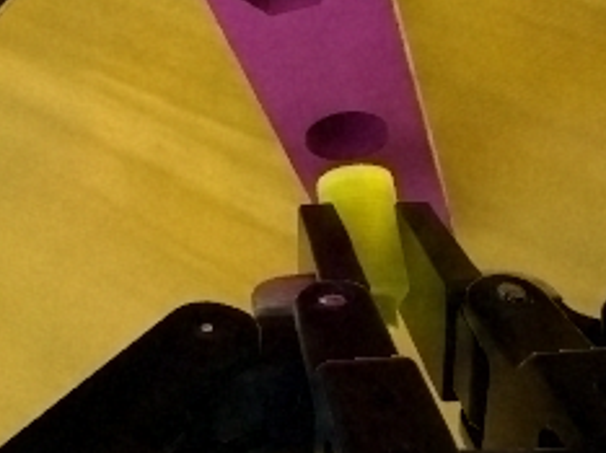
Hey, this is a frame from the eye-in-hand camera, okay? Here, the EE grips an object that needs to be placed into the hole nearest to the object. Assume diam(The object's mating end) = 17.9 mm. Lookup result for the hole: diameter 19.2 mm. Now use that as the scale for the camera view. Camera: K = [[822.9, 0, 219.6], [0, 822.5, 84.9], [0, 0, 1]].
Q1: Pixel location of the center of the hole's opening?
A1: (347, 137)
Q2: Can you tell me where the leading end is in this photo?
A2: (354, 181)
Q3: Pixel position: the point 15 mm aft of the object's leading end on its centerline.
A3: (363, 247)
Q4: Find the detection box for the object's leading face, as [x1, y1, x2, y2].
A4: [316, 164, 392, 197]
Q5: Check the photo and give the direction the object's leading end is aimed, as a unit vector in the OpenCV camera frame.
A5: [-0.03, -0.84, 0.54]
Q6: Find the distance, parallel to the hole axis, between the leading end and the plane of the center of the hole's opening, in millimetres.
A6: 12.6 mm
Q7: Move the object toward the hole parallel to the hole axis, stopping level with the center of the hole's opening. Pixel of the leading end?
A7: (347, 133)
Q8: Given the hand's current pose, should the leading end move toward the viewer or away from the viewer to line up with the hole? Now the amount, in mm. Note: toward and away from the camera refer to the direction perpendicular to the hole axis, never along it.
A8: 1.6 mm away
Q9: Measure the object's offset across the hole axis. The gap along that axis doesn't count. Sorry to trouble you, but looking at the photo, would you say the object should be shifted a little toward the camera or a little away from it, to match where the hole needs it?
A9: away
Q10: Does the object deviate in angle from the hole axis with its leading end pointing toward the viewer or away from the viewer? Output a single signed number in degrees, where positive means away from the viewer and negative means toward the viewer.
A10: -6.2
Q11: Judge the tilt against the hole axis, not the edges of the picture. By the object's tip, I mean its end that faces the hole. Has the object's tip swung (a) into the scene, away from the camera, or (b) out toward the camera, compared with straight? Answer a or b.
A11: b
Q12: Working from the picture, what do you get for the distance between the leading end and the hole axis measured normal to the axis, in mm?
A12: 1.6
